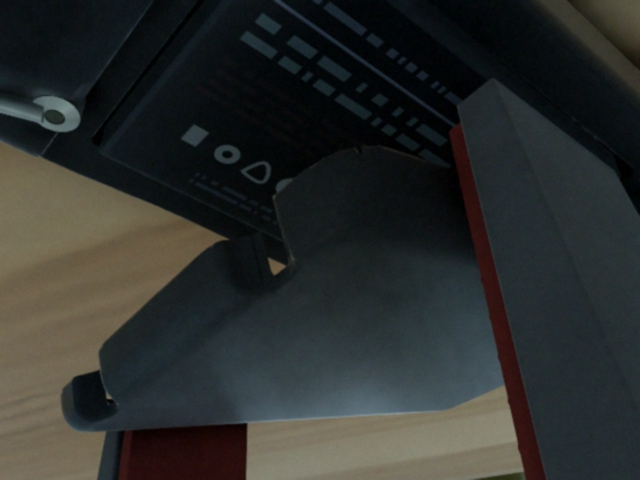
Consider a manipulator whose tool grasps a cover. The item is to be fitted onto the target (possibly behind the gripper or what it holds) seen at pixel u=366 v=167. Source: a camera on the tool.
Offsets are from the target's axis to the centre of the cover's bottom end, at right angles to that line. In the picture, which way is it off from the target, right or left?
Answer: right
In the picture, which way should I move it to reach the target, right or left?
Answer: left
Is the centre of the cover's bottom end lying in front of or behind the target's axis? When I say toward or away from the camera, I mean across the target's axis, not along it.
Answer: behind
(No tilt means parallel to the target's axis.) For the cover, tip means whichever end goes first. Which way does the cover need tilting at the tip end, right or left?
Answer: Right
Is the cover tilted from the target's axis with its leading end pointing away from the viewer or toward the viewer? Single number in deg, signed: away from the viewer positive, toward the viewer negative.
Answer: -11
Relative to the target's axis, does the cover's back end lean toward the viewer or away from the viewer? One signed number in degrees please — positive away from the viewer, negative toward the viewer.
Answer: +11
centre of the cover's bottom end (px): (402, 320)
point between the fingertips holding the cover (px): (318, 270)
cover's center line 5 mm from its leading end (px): (412, 350)
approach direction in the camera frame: [-0.01, -0.80, 0.60]
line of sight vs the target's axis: 47°
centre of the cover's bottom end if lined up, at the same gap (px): (374, 287)
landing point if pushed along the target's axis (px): (391, 204)
